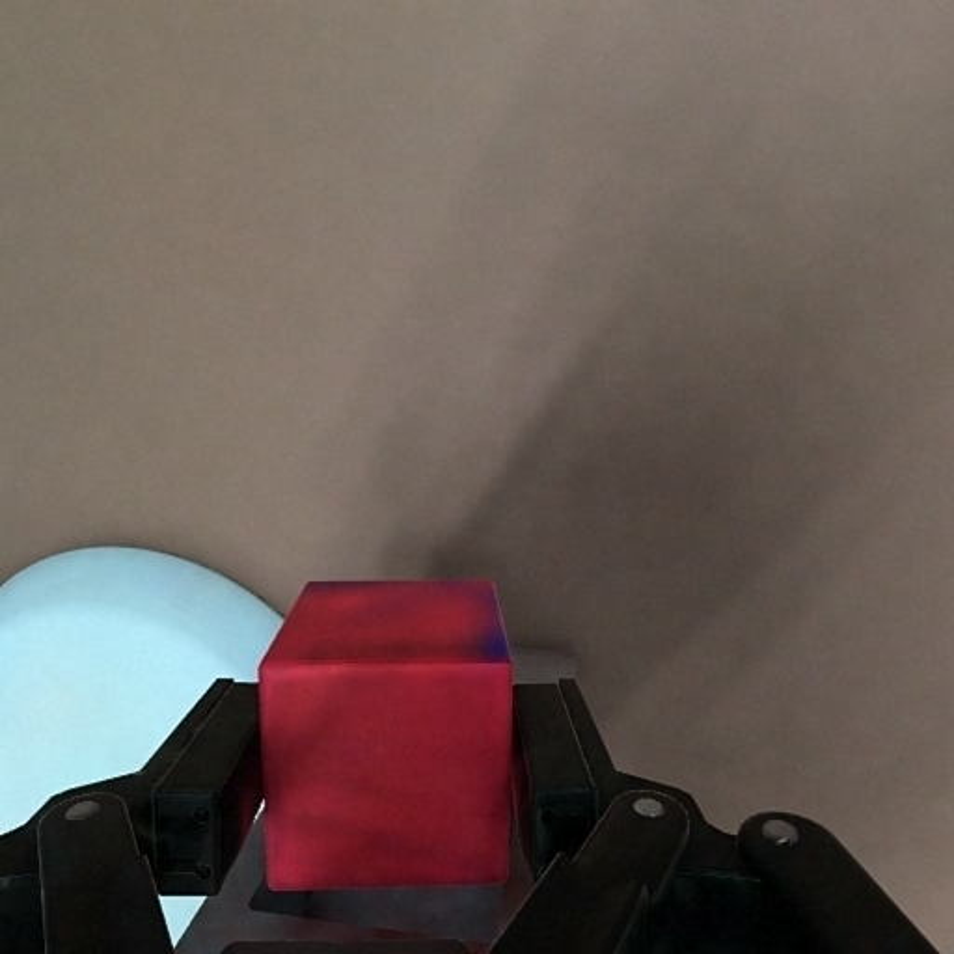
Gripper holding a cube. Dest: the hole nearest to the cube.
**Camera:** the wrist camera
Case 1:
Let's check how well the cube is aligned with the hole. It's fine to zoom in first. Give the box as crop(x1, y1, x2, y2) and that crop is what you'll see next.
crop(200, 484, 670, 954)
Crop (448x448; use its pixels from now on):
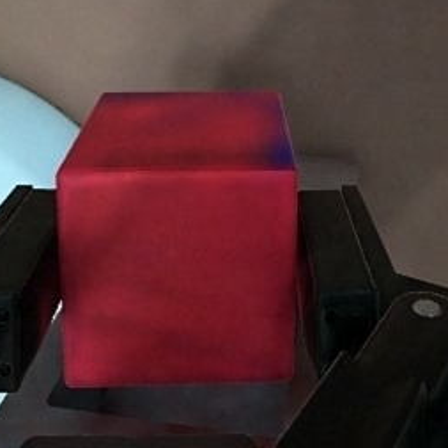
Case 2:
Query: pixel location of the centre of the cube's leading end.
(187, 312)
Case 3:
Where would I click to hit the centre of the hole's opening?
(191, 329)
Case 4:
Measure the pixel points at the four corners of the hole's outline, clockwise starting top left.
(129, 252), (306, 269), (280, 438), (43, 405)
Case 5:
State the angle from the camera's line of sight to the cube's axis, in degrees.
54.8°
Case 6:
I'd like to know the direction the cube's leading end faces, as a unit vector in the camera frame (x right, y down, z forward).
[-0.01, 0.98, 0.17]
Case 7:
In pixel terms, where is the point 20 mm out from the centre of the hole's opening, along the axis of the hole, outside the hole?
(189, 259)
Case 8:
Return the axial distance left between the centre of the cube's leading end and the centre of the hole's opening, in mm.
4.9 mm
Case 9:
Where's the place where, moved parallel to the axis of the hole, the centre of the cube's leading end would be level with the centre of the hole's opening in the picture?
(187, 329)
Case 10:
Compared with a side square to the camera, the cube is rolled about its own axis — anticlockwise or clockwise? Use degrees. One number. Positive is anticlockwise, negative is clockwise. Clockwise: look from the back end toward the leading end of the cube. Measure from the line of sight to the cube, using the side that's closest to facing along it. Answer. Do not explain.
-3.8
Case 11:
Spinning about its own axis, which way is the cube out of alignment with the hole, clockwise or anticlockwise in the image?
It's out anticlockwise.
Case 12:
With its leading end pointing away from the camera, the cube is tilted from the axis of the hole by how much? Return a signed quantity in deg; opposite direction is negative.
-4.5
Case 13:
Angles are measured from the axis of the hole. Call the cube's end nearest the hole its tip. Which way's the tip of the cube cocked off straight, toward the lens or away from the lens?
Toward
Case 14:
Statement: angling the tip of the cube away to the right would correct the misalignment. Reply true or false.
true
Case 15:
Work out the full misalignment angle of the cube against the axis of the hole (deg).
4.8°
